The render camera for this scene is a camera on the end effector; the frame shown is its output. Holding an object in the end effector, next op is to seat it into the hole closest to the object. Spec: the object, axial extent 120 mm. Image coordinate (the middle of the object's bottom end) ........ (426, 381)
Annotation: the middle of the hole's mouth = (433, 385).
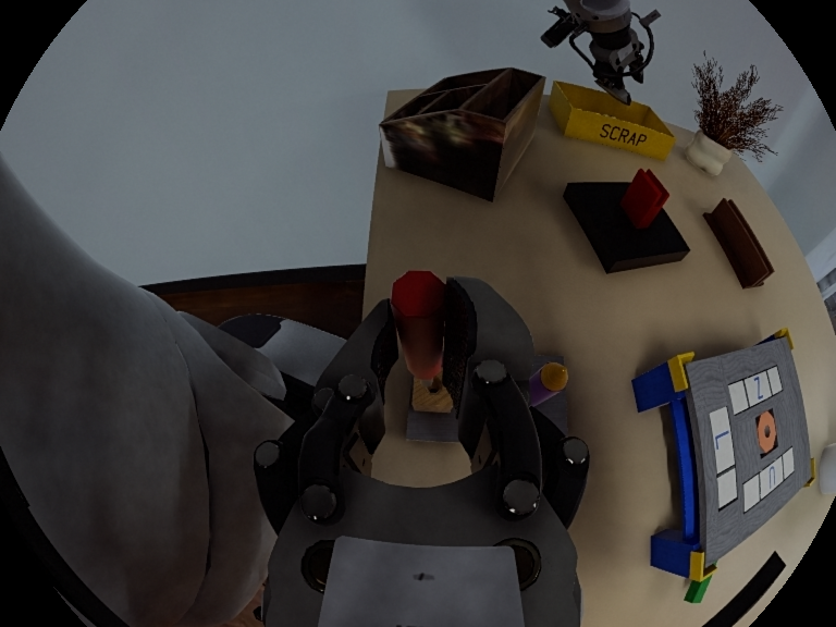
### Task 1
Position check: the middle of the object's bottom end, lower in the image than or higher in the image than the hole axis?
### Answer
lower
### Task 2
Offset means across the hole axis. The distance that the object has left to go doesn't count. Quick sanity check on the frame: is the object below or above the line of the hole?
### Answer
Below
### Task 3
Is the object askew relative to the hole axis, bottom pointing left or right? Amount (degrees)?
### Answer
0°
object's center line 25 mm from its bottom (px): (425, 371)
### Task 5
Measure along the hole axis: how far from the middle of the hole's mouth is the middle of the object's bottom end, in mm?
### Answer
Can't tell exactly from nearly end-on: probably 20 to 44 mm. A look from the side would settle it.
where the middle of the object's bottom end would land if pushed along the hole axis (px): (426, 388)
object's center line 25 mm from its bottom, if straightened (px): (425, 371)
